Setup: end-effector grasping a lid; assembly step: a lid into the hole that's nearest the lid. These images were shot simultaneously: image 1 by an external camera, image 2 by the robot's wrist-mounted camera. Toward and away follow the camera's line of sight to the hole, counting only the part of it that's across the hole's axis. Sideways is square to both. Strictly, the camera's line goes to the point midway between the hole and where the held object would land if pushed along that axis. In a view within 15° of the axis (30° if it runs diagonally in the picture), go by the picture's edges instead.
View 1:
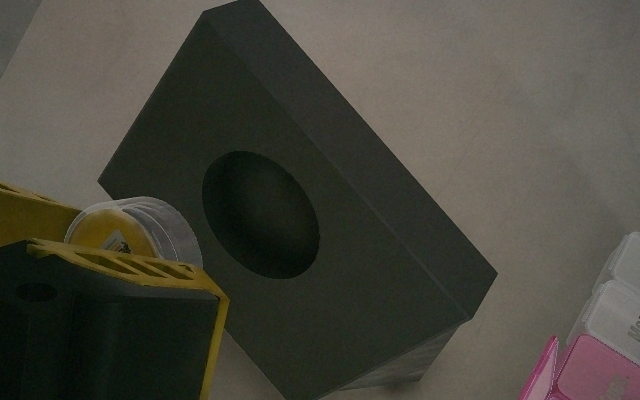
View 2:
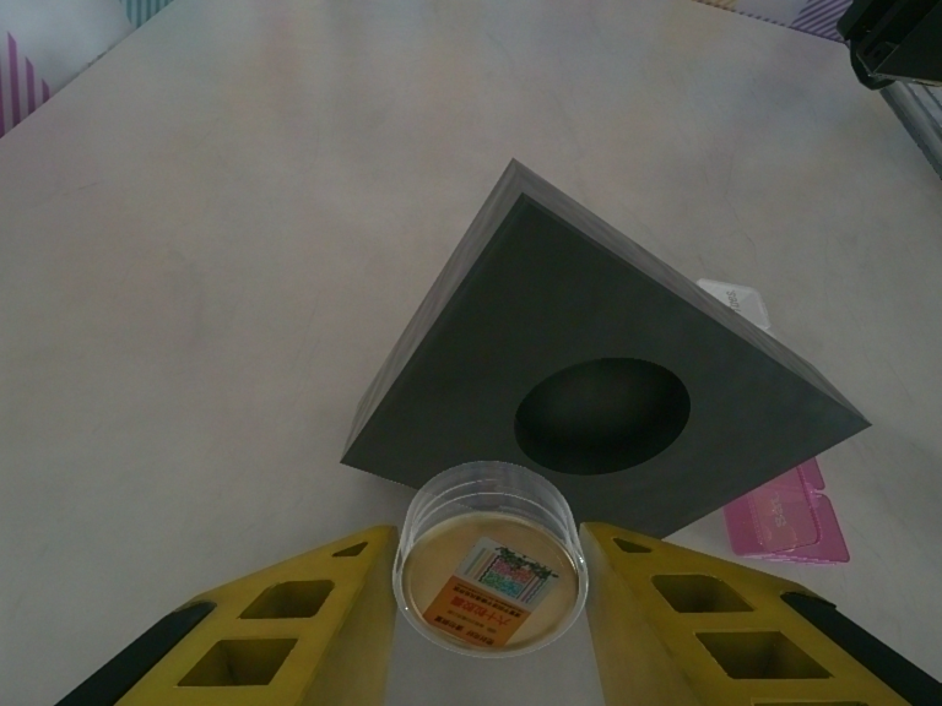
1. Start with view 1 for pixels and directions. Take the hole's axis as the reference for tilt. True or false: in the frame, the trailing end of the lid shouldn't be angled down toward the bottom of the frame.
False
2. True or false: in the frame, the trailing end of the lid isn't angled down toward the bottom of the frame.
True
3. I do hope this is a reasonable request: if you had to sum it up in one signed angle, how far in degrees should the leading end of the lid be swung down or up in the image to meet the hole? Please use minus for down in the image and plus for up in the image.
+14°
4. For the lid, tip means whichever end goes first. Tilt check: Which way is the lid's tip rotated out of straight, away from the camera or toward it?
The tip is rotated 16° away from the camera.
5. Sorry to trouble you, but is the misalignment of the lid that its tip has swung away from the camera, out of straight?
Yes
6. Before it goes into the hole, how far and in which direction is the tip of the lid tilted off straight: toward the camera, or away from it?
16° away from the camera
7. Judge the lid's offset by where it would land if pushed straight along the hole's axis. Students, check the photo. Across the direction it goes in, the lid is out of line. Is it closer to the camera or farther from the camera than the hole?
Farther
